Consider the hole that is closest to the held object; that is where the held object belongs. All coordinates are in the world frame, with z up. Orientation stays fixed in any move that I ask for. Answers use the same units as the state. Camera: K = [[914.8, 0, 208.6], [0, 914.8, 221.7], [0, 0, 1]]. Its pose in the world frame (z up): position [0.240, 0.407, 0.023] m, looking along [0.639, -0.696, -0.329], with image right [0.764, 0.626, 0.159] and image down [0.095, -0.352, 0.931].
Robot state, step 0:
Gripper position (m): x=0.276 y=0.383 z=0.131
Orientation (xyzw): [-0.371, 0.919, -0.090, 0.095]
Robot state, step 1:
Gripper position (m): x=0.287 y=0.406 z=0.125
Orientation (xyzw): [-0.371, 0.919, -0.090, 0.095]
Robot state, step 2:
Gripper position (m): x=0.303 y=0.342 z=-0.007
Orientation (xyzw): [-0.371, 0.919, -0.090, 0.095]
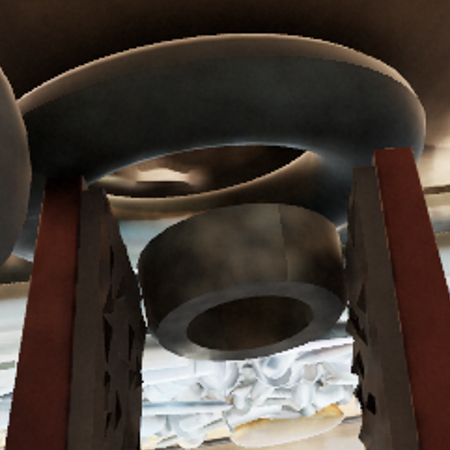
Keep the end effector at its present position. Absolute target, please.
x=0.303 y=0.342 z=-0.007
